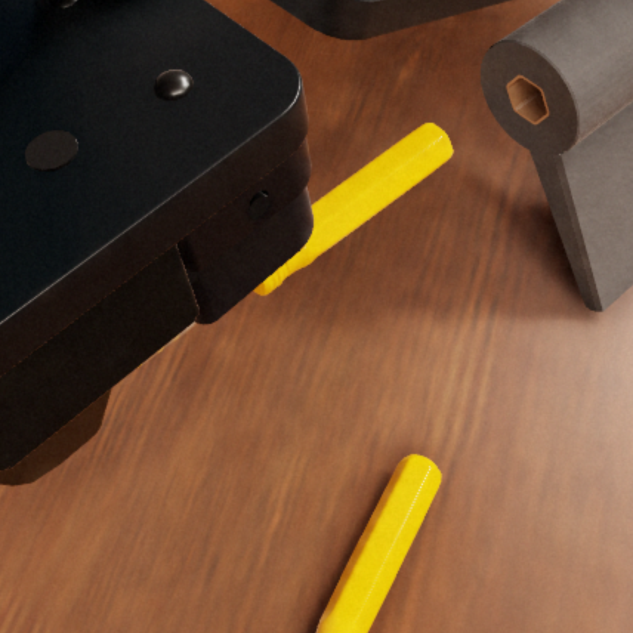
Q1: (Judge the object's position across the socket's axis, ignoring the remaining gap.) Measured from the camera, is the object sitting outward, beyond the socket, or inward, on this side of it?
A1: Inward

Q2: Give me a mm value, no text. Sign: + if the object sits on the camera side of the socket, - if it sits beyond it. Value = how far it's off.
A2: 3

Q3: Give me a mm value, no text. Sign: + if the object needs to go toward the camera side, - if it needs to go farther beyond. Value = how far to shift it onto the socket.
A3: -3

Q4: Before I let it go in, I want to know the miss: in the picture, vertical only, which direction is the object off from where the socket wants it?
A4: Up
